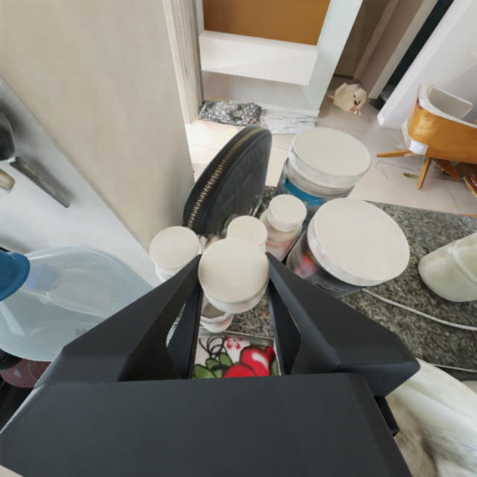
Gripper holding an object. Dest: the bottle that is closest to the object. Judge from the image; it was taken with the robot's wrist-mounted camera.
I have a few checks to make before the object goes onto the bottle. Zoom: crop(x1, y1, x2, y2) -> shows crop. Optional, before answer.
crop(140, 210, 300, 370)
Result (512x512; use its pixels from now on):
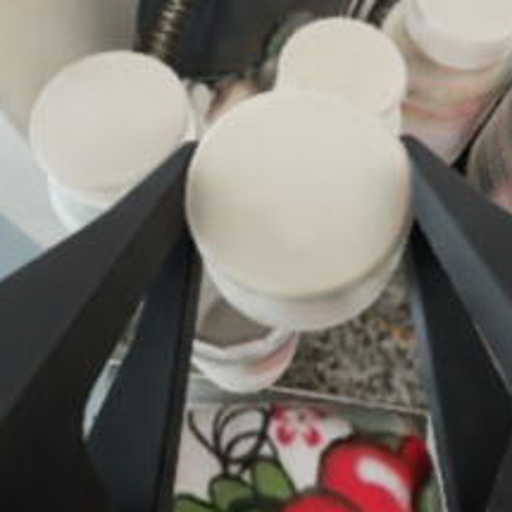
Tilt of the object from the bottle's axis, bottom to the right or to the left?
Right
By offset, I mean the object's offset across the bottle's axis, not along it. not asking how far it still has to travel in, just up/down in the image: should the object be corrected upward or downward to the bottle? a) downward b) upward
a
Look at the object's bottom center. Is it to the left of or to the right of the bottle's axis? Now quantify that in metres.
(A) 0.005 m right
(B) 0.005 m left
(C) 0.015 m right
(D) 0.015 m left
C
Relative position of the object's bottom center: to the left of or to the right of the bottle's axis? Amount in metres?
0.015 m right
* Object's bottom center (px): [302, 228]
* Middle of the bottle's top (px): [230, 263]
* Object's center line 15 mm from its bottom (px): [301, 197]
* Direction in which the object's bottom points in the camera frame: [0.00, 0.56, 0.83]
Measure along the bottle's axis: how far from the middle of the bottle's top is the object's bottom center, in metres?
Hard to tell from nearly end-on: roughly 0.006 to 0.020 m. A look from the side would settle it.
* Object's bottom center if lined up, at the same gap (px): [226, 245]
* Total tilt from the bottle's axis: 5°
